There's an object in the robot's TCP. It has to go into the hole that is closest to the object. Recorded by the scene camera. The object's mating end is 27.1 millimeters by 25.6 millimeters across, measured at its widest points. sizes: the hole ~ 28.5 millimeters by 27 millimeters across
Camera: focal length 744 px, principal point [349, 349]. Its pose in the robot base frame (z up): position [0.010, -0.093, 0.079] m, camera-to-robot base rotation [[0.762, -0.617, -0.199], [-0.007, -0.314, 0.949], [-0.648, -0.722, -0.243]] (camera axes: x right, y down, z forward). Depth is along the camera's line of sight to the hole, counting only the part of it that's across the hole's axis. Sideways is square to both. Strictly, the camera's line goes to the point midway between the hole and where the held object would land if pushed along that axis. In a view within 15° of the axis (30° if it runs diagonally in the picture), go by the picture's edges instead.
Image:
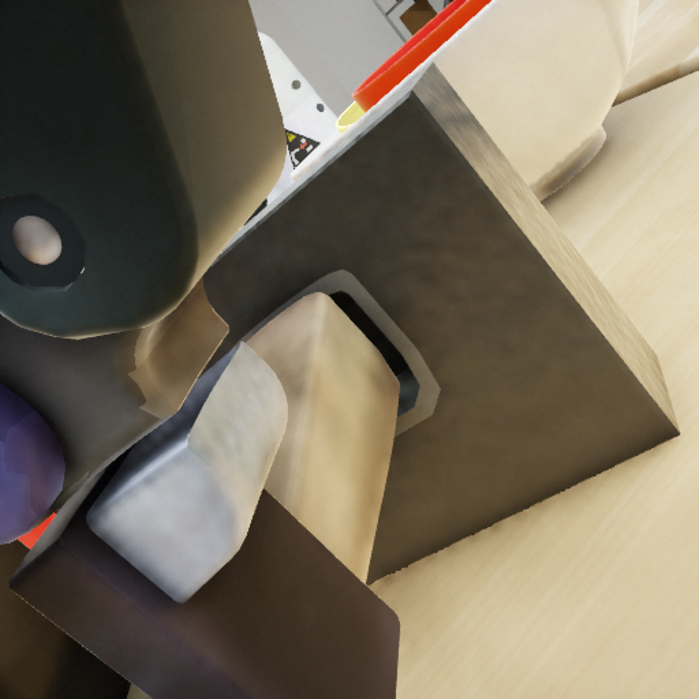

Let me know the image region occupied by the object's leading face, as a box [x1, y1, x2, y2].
[254, 294, 391, 426]
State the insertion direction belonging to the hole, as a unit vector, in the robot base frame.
[0.28, 0.96, 0.00]
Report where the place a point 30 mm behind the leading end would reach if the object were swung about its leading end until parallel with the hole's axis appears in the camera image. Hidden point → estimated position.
[277, 457]
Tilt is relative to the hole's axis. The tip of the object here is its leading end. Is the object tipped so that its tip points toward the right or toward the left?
Its tip points toward the left.
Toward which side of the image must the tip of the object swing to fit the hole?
Right
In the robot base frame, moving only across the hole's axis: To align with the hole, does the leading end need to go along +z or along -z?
-z
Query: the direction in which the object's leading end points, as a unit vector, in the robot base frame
[0.21, 0.98, 0.01]
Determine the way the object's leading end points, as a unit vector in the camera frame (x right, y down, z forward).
[0.15, -0.44, 0.88]
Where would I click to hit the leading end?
[322, 364]
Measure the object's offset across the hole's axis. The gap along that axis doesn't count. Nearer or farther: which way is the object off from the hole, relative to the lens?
Nearer
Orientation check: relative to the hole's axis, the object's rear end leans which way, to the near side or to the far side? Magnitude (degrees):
near side, 4 degrees
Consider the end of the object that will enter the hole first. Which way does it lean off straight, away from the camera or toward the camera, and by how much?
Away from the camera, 4°
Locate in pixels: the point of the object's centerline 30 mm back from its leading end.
[288, 452]
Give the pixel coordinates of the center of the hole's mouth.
[336, 375]
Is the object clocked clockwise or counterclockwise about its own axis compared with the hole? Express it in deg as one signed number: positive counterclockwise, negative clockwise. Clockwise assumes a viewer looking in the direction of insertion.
0
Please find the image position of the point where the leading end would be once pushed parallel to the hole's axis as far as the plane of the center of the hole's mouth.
[324, 360]
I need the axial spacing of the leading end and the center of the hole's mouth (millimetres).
1 mm
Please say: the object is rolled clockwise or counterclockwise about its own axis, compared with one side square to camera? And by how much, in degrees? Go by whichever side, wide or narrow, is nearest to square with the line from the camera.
clockwise, 29 degrees
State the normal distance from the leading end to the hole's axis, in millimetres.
4 mm
